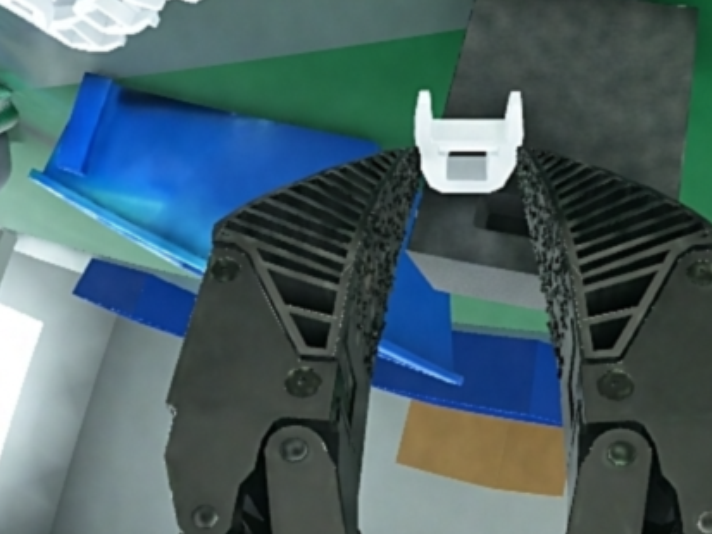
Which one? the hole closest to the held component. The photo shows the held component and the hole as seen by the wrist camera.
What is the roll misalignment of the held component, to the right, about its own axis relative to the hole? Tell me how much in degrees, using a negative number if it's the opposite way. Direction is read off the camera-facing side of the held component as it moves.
15.3
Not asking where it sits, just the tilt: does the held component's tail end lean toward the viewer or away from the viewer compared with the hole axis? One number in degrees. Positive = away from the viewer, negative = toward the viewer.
10.4
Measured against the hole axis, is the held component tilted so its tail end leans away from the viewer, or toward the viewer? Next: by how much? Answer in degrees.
10.4 degrees away
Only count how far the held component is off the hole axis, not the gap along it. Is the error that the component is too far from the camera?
Yes
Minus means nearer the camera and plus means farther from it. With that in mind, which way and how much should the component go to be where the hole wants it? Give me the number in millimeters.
-12 mm
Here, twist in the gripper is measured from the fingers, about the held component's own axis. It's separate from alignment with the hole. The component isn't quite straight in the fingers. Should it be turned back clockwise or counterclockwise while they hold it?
It should be turned back clockwise, 2.3 degrees.
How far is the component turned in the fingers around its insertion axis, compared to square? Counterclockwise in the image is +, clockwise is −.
2.3°
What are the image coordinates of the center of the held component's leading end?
(465, 181)
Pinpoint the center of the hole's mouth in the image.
(529, 217)
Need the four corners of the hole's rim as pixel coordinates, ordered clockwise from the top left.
(480, 189), (587, 206), (580, 245), (471, 227)
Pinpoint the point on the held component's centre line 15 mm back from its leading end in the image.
(467, 144)
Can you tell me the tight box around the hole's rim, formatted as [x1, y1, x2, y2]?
[471, 189, 587, 245]
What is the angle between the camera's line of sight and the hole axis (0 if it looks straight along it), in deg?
17.8
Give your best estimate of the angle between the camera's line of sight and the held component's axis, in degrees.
33.1
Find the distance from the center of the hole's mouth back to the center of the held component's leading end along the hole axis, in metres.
0.002
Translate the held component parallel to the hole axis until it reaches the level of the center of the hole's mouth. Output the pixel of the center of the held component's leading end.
(466, 184)
